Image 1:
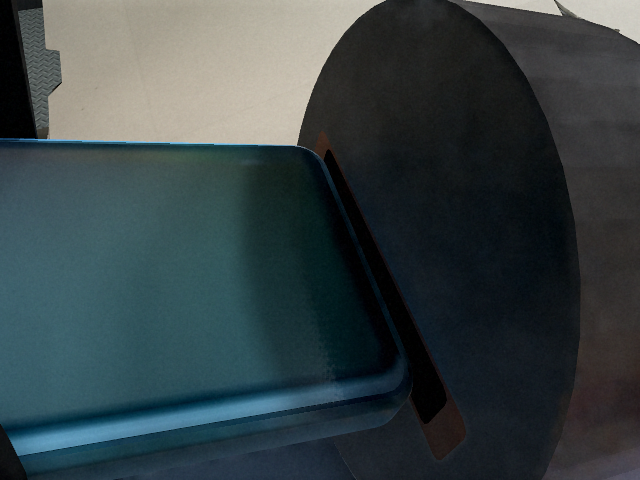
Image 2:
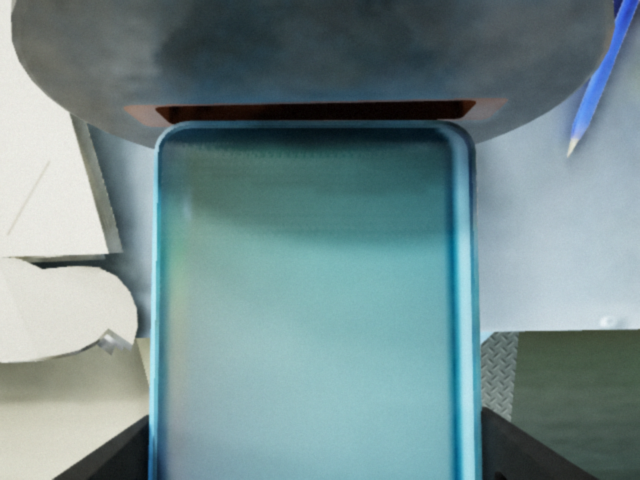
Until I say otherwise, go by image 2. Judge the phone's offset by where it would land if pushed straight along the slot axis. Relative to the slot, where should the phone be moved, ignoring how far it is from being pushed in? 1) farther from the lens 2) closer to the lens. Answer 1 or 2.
1

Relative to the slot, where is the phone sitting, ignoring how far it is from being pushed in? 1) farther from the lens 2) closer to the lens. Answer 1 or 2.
2

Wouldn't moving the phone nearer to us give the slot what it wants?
No
